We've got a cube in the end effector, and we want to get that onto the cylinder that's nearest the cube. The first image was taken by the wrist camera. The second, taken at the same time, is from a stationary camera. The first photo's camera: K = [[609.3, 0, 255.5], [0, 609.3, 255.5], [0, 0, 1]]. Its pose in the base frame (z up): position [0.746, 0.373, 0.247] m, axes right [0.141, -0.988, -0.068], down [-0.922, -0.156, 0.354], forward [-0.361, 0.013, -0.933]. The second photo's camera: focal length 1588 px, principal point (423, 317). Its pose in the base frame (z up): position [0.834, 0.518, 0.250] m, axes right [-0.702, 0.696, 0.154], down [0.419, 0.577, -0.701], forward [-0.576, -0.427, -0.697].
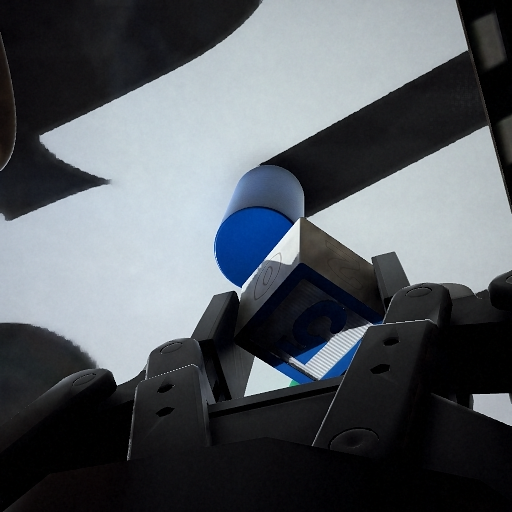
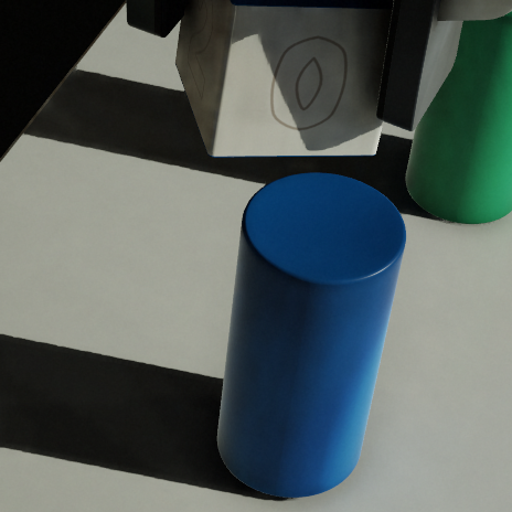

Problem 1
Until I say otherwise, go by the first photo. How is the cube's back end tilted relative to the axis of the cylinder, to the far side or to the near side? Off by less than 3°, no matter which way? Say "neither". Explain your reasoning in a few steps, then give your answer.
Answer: Leading end at (309, 278)
20 mm back along its center line: (310, 313)
If it were straight, that would be at (310, 307)
The difference has a component of 6.0 px to the far side
At about 3.33 px/mm, that's 6.0 / 3.33 = 1.8 mm
Its back end leans asin(1.8 / 20) = 5° that way, so its leading end points to the near side
So: Far side
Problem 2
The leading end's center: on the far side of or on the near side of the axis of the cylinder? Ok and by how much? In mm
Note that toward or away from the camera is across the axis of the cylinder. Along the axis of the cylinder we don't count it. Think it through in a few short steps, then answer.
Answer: The first photo: leading end at (309, 278), cylinder at (258, 250)
The second photo: leading end at (273, 107), cylinder at (325, 224)
Let g be the gap along the axis, d the offset away from the first photo's camera, and s the offset to the right in the first photo
s ≈ 16.5 mm
In the first photo it looks 5.4 mm out along the axis: 0.35 g + 0.93 d - 0.11 s = 5.4
In the second photo it looks 19.0 mm out along the axis: 0.75 g + 0.53 d + 0.4 s = 19.0
Solving: g = 15.1 mm, d = 2.1 mm
So: Far side, 2.1 mm
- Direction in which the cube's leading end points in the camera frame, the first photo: [0.06, -0.44, 0.90]
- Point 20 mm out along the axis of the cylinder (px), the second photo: (338, 136)
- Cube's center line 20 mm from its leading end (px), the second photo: (290, 9)
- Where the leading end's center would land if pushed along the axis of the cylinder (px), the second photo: (266, 173)
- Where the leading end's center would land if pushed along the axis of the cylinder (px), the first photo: (308, 260)
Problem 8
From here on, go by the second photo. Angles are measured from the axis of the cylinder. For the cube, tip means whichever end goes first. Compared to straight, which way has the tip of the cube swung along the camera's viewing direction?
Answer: Toward the camera
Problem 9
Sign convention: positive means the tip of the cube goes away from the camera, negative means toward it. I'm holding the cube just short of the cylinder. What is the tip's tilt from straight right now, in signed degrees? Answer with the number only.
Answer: -4
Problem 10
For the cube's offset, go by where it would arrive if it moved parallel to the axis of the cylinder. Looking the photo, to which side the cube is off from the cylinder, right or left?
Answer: Left
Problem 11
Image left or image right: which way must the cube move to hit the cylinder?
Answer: Image right
